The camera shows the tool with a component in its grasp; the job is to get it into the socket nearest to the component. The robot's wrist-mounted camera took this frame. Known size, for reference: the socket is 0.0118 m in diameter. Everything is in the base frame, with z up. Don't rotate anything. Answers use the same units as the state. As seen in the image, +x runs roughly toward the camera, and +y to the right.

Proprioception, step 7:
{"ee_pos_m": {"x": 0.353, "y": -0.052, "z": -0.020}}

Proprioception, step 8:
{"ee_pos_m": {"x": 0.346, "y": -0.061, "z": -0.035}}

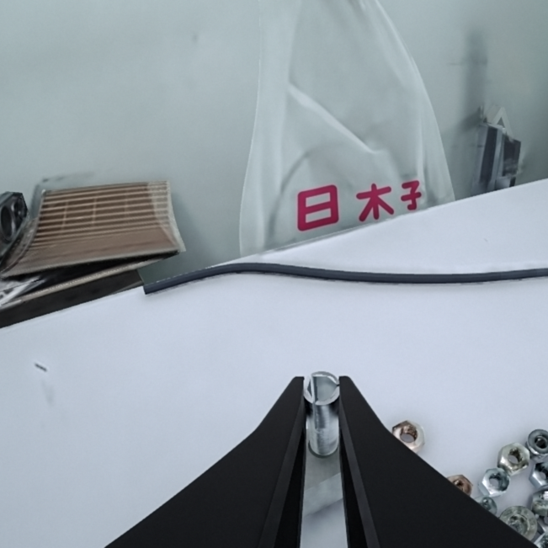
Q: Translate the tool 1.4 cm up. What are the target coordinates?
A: {"x": 0.346, "y": -0.061, "z": -0.021}
